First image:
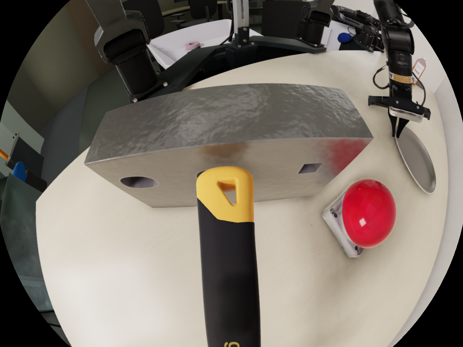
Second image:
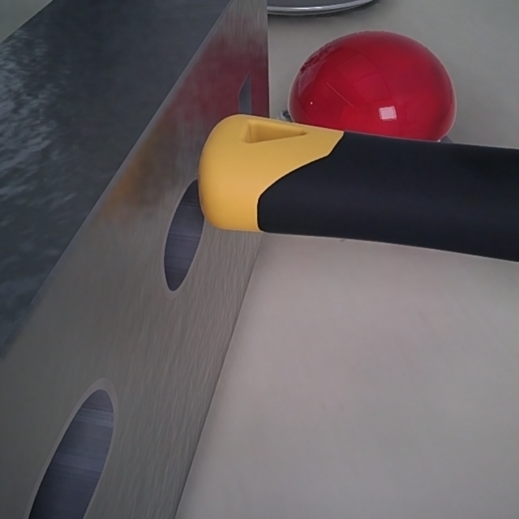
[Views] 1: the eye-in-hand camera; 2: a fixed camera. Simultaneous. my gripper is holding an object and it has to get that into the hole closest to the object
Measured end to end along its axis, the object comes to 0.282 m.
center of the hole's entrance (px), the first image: (220, 176)
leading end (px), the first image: (224, 171)
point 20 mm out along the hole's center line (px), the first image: (221, 200)
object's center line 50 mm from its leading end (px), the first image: (229, 251)
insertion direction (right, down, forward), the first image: [-0.06, -0.90, 0.44]
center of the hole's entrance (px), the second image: (186, 233)
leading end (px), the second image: (206, 168)
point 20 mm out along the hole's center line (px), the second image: (253, 241)
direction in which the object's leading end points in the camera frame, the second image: [-0.98, -0.13, 0.16]
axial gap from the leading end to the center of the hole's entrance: 6.8 mm
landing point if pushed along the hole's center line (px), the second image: (182, 165)
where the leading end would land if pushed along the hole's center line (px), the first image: (223, 162)
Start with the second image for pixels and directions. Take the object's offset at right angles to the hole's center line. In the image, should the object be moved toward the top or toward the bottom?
Bottom
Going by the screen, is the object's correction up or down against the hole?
The correction is down on the screen.
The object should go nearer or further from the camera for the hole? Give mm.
Further, 9.5 mm.
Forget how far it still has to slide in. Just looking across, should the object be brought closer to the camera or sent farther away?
farther away
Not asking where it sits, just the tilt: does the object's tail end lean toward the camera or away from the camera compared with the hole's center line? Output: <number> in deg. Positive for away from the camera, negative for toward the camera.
+1
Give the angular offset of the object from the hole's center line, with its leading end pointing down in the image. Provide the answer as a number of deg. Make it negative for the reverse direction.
0
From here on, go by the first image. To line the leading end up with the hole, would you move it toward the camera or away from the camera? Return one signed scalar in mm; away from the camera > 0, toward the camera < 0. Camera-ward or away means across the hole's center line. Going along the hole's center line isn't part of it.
+20.8
